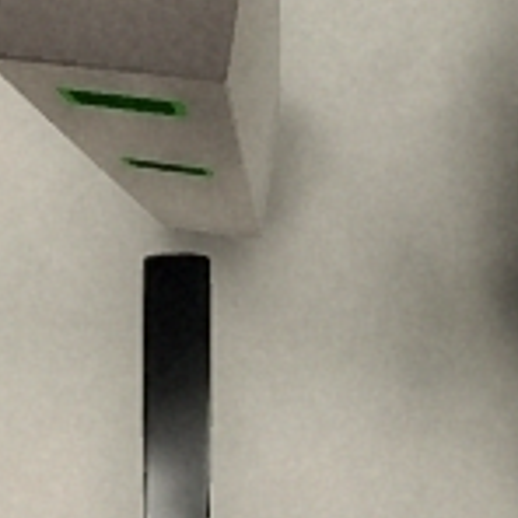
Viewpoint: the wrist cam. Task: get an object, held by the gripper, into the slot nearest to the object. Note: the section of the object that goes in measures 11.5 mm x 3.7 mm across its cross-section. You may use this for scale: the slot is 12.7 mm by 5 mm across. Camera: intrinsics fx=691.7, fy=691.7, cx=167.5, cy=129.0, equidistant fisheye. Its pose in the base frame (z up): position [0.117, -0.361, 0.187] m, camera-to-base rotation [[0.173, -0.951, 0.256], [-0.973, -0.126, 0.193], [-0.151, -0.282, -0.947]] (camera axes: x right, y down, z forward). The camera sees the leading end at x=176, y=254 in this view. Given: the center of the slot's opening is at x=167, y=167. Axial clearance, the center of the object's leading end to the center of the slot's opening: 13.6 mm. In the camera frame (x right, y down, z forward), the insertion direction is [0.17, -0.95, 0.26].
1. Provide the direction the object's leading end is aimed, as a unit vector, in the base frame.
[0.97, 0.13, 0.22]
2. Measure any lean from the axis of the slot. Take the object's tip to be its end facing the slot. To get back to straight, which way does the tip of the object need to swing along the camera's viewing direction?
Away from the camera
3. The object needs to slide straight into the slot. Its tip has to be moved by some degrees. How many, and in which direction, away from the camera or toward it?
11 degrees, away from the camera.
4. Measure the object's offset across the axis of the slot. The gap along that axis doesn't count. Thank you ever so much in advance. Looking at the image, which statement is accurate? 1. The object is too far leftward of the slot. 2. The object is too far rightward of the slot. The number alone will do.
2
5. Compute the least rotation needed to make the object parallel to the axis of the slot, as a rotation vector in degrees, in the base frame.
[0, 13, -8]
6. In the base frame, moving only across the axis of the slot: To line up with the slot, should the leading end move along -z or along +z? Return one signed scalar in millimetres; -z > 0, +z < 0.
-3
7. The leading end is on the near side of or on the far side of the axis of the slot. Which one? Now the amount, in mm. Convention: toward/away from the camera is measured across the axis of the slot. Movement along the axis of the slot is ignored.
Unclear from this view: somewhere between 0 mm and 13 mm to the far side. I'd look again from closer, or from another side.
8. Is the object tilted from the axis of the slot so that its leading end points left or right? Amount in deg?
10° left
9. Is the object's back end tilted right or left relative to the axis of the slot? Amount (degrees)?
10° right
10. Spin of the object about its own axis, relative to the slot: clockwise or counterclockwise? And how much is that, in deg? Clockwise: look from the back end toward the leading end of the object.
21° clockwise
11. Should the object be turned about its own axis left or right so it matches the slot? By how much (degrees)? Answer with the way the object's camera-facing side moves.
21° left
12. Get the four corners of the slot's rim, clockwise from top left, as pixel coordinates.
x=126, y=158, x=203, y=169, x=206, y=176, x=132, y=165
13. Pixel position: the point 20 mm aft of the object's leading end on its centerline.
x=175, y=371
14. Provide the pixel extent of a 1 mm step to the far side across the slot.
1.2
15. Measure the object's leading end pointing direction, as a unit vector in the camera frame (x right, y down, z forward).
[0.01, -1.00, 0.06]
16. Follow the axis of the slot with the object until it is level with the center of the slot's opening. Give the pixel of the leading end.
x=190, y=174
